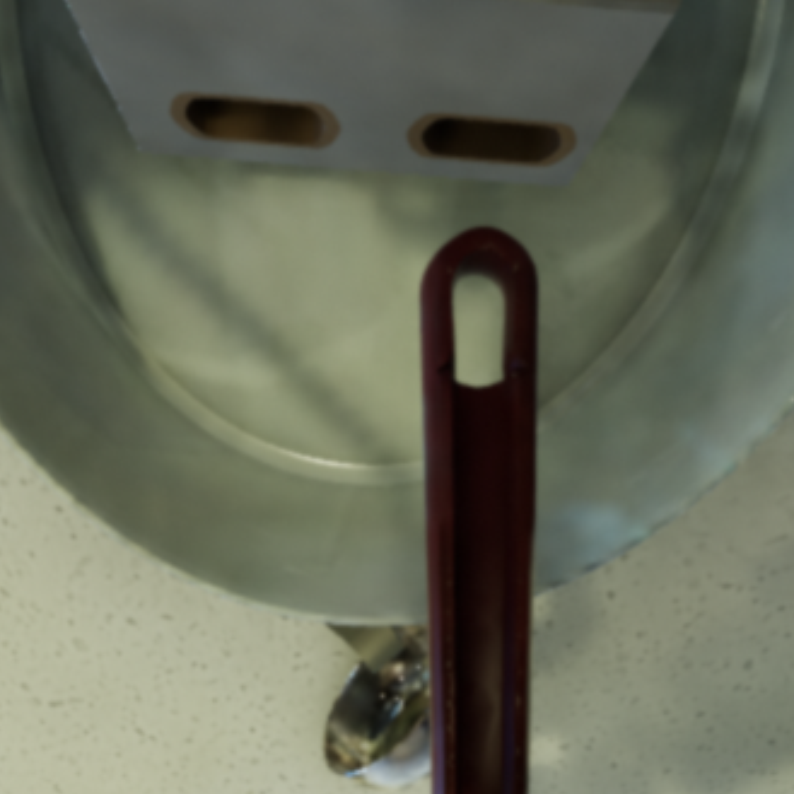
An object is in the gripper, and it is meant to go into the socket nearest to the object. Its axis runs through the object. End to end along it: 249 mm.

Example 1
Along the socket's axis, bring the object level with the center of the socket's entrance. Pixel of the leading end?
[488, 141]
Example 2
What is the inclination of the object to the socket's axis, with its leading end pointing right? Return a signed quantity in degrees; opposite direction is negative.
-7
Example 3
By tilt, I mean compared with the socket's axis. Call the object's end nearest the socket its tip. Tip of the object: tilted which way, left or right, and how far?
7° to the left
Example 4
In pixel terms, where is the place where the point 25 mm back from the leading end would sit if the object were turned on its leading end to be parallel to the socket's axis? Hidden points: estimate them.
[460, 397]
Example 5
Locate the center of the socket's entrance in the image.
[490, 141]
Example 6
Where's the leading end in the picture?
[478, 231]
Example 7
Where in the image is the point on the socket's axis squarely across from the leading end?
[480, 231]
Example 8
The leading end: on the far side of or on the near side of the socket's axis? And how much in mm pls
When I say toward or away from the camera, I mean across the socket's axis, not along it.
0 mm
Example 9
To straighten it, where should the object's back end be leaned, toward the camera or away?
It should be leaned away from the camera.
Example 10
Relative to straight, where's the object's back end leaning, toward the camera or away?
It's leaning toward the camera.
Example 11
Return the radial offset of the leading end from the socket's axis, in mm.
0
